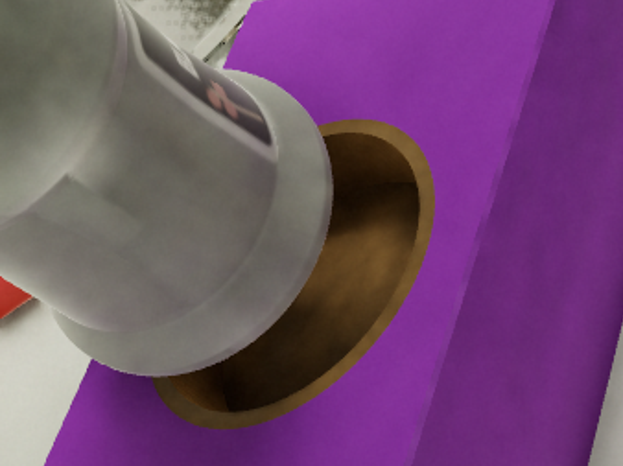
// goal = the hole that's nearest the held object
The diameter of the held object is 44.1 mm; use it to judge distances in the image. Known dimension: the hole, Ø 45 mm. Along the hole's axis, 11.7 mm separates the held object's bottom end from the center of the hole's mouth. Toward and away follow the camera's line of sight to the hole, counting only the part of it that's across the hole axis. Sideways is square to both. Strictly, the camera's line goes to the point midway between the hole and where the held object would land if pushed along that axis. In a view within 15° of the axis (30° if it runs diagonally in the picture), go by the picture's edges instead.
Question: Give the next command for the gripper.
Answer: Tilt the held object's tail end 3 degrees toward the top of the picture and 17 degrees further from the camera, pivoting on its leading end. Shift the held object 3.3 mm toward the top of the picture and 7.2 mm nearer to the camera. Then guide it straight in.
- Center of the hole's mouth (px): [286, 264]
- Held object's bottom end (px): [191, 222]
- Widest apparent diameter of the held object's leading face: 326 px
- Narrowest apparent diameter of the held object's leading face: 251 px
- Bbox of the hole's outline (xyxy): [160, 133, 418, 412]
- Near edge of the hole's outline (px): [370, 328]
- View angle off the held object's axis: 40 degrees
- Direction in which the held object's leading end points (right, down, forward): [0.30, 0.38, 0.88]
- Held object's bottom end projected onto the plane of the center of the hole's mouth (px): [246, 265]
